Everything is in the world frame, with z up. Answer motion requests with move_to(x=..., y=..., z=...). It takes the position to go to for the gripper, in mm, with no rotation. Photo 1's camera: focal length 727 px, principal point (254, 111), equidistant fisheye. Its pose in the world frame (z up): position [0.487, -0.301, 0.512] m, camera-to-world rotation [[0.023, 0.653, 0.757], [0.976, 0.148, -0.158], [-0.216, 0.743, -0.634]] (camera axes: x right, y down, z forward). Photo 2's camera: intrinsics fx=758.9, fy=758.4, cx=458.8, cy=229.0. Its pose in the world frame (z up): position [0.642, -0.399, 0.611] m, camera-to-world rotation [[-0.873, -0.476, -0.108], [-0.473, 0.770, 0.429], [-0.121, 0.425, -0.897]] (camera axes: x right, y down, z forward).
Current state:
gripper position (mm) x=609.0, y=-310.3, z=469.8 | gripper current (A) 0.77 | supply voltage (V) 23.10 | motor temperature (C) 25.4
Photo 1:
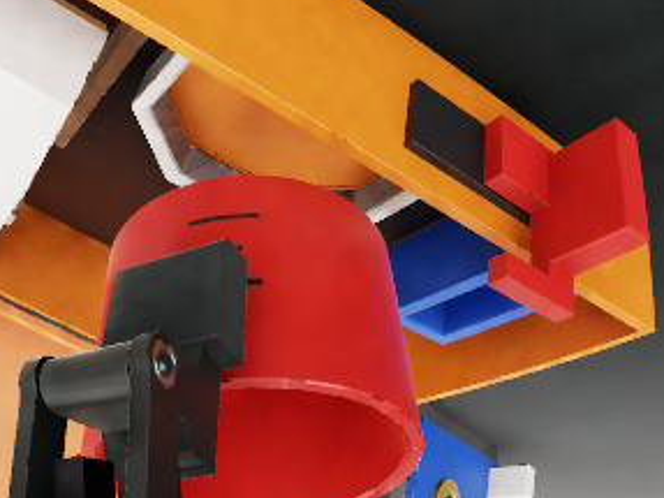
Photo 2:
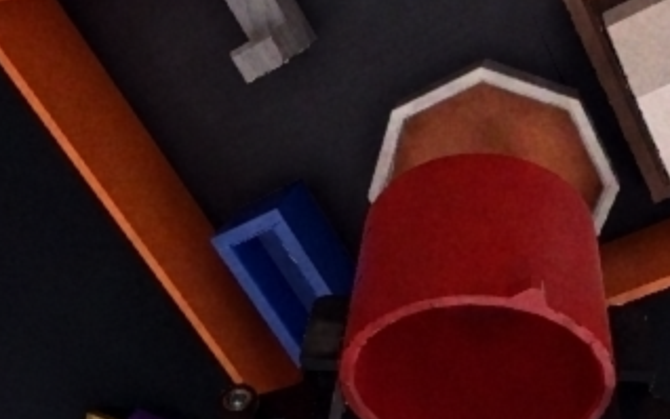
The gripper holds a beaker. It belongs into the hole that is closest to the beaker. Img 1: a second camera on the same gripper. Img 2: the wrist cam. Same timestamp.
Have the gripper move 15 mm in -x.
move_to(x=594.0, y=-310.3, z=469.8)
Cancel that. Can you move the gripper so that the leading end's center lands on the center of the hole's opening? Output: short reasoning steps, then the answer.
Now at x=609.0, y=-310.3, z=469.8
Move by x=-0.2, y=0.5, z=-32.7
x: 609.0 - 0.2 = 608.8
y: -310.3 + 0.5 = -309.8
z: 469.8 - 32.7 = 437.1
So: move_to(x=608.8, y=-309.8, z=437.1)
